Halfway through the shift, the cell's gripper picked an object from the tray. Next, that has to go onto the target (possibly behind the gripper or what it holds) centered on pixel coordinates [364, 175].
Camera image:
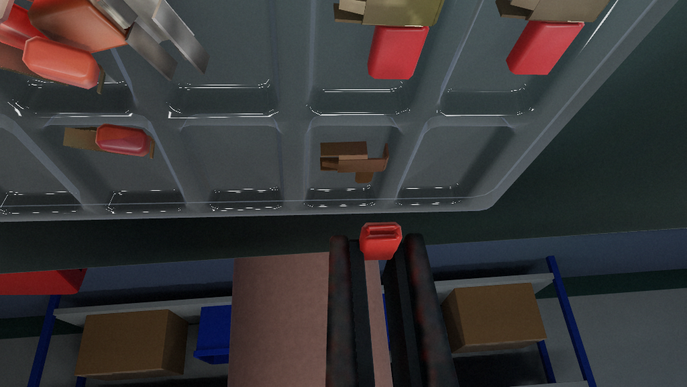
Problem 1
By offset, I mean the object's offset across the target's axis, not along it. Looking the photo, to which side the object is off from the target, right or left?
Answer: Right
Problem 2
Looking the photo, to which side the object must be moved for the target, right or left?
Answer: Left
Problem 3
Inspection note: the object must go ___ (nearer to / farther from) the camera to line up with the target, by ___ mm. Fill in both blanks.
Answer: Farther from, 6 mm
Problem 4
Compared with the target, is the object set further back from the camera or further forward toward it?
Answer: Further forward
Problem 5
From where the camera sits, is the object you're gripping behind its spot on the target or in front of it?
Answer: In front
